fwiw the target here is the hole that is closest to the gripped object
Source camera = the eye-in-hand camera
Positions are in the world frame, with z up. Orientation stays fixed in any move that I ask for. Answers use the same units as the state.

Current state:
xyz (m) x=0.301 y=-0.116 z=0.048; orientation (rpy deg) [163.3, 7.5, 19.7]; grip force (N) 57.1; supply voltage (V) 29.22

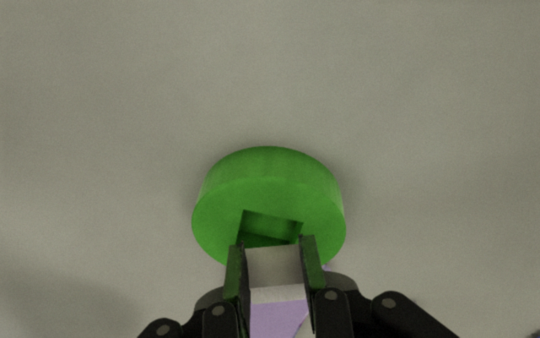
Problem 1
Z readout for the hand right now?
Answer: 0.048
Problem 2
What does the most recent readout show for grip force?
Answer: 57.1 N
